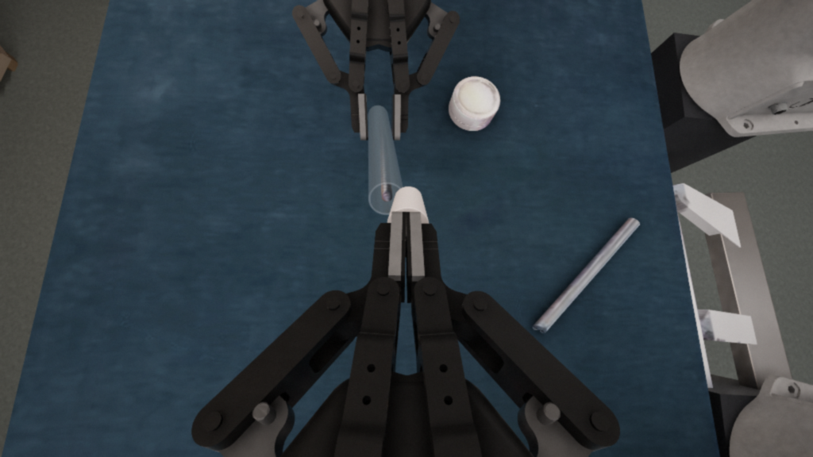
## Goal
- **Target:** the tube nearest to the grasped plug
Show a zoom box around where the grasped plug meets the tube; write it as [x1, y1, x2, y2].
[350, 130, 470, 250]
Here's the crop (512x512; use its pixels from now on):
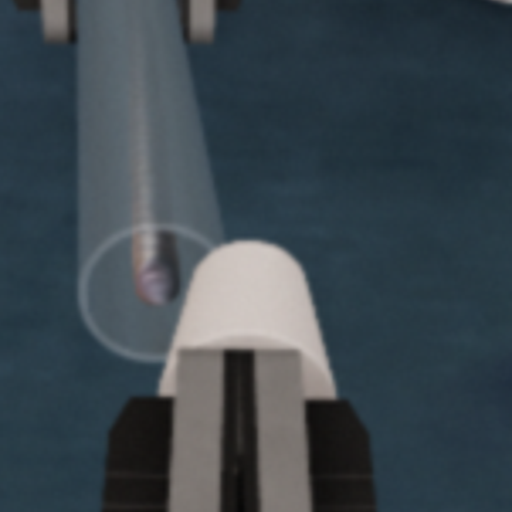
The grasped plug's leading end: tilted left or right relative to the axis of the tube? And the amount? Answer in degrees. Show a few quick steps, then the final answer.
Leading end at [249, 288]
10 mm back along its center line: [248, 331]
If it were straight, that would be at [257, 325]
The difference has a component of 10.4 px left
At about 8.0 px/mm, that's 10.4 / 8.0 = 1.3 mm
Its tail end leans asin(1.3 / 10) = 7° that way, so its leading end points right
Final answer: 7° right
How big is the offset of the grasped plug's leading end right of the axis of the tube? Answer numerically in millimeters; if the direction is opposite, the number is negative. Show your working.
Leading end at [249, 288], tube at [157, 296]
Gap along the axis ≈ 5.4 mm
Pushed straight in, it lands at [244, 270]
Its miss has a component of 90.6 px right
Scale that way ≈ 7.45 px/mm
Offset = 90.6 / 7.45 = 12.2 mm
Final answer: 12.2
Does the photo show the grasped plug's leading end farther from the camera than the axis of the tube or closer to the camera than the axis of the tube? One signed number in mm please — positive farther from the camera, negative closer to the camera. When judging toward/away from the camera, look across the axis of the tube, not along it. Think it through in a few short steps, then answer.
Leading end at [249, 288], tube at [157, 296]
Gap along the axis ≈ 5.4 mm
Pushed straight in, it lands at [244, 270]
Its miss has a component of 9.8 px closer to the camera
Scale that way ≈ 6.68 px/mm
Offset = 9.8 / 6.68 = 1.5 mm
Final answer: -1.5
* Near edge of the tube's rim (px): [144, 233]
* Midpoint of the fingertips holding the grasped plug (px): [239, 447]
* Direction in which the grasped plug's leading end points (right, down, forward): [0.01, -0.61, 0.79]
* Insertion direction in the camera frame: [-0.10, -0.53, 0.84]
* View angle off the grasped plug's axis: 32°
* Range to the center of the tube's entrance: 19.2 cm
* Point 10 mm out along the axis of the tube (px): [161, 331]
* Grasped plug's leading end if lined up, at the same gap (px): [159, 314]
